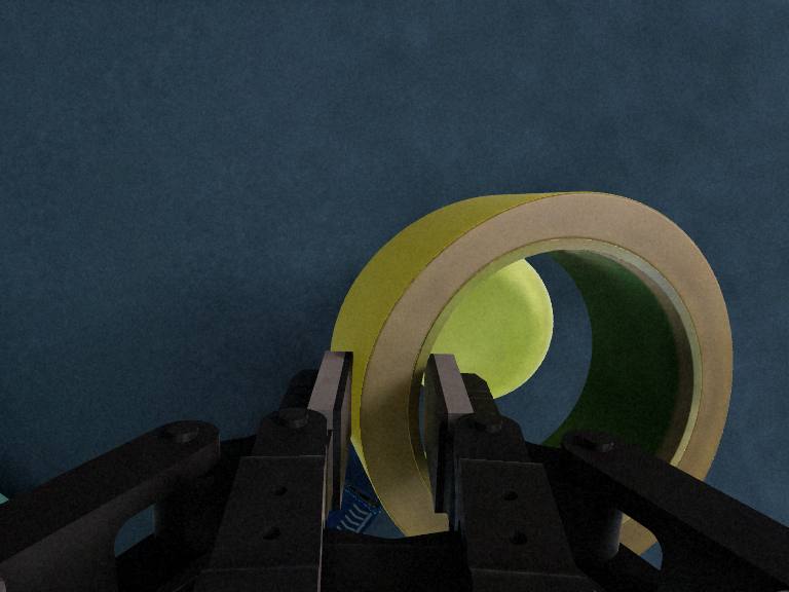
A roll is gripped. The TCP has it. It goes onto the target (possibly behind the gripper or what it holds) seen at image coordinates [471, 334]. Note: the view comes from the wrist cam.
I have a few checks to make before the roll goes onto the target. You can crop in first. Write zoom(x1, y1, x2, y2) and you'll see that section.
zoom(270, 132, 730, 592)
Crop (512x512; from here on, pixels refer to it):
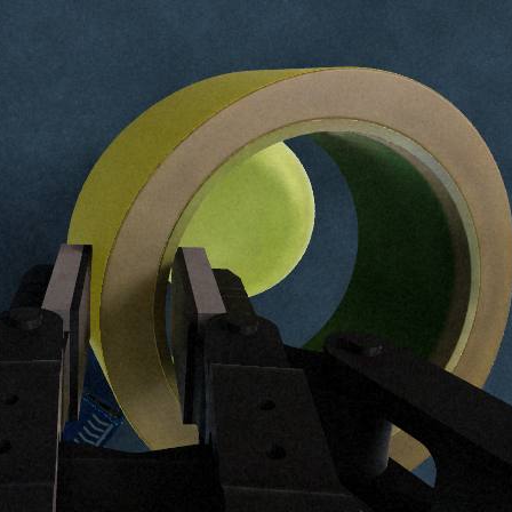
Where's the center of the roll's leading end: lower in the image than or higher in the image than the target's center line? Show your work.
Leading end at (242, 246), target at (224, 225)
Gap along the axis ≈ 17.7 mm
Pushed straight on, it lands at (240, 235)
Its miss has a component of 10.3 px toward the bottom of the picture
Scale that way ≈ 3.09 px/mm
Offset = 10.3 / 3.09 = 3.3 mm
=> Lower
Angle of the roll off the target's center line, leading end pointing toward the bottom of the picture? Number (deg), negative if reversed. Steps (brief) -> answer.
Leading end at (242, 246)
30 mm back along its center line: (288, 274)
If it were straight, that would be at (248, 270)
The difference has a component of 3.9 px toward the bottom of the picture
At about 3.89 px/mm, that's 3.9 / 3.89 = 1.0 mm
Its rear end leans asin(1.0 / 30) = 2° that way, so its leading end points toward the top of the picture
=> -2
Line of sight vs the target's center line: 10 deg
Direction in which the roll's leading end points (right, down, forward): [-0.24, -0.14, 0.96]
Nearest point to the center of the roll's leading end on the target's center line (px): (225, 235)
